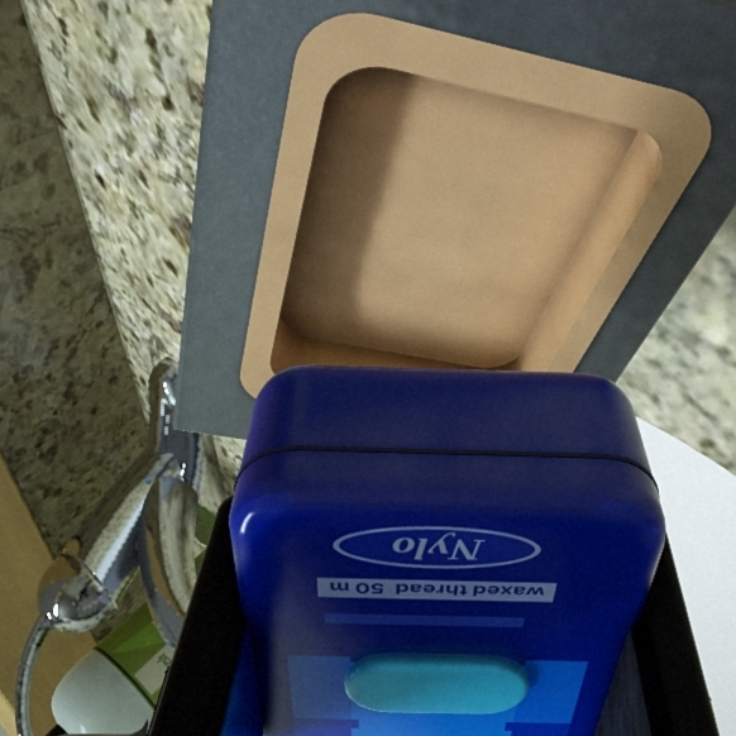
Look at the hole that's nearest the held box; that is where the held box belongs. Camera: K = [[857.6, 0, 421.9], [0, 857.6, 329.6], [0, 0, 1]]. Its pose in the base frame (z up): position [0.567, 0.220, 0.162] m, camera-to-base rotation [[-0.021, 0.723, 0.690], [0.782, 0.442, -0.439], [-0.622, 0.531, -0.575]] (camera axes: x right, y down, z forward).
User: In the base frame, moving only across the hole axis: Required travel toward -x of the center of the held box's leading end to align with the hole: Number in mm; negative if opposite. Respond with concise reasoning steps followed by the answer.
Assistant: Move to the right ≈ 1.9 mm, along [-0.05, 0.78, -0.62]
Move away from the viewer ≈ -6.4 mm, along [1.00, 0.00, -0.07]
x: 1.9 × -0.05 + -6.4 × 1.0 = -6.5 mm
=> 6.5
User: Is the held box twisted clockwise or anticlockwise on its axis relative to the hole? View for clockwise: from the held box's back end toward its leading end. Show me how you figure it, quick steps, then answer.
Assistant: Across its leading end, its midline runs from [272, 536] to [592, 544]
Matched to the hole, that would run from [274, 513] to [583, 565]
So it's rolled about 13° anticlockwise
=> anticlockwise
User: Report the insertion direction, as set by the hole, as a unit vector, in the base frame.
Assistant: [-0.06, -0.62, -0.78]
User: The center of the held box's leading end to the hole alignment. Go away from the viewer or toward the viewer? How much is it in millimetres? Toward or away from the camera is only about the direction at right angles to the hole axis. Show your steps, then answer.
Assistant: Leading end at [433, 540], hole at [443, 278]
Gap along the axis ≈ 38.5 mm
Pushed straight in, it lands at [431, 309]
Its miss has a component of 31.3 px away from the viewer
Scale that way ≈ 4.86 px/mm
Offset = 31.3 / 4.86 = 6.4 mm
=> 6.4 mm toward
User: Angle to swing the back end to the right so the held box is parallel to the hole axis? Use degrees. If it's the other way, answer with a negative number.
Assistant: 0
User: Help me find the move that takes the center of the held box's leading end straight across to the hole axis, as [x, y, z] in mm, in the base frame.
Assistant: [-6.5, 1.5, -0.7]
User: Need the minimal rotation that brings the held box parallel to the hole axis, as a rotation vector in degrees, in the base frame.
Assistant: [0, 7, -6]
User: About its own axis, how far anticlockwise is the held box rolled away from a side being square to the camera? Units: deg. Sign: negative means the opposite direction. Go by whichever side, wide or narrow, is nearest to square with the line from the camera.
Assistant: -3
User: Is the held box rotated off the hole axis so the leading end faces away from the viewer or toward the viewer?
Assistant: away
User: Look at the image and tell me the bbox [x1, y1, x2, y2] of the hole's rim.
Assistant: [264, 54, 680, 425]
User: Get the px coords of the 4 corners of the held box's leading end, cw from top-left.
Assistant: [254, 354], [638, 366], [560, 671], [286, 665]
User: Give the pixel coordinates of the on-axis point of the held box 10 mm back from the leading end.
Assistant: [434, 613]
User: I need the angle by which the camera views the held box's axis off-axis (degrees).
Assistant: 52
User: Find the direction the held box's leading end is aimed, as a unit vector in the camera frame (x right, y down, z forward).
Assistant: [0.00, -0.61, 0.79]
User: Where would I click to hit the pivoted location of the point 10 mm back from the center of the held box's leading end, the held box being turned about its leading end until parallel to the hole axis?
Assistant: [434, 621]
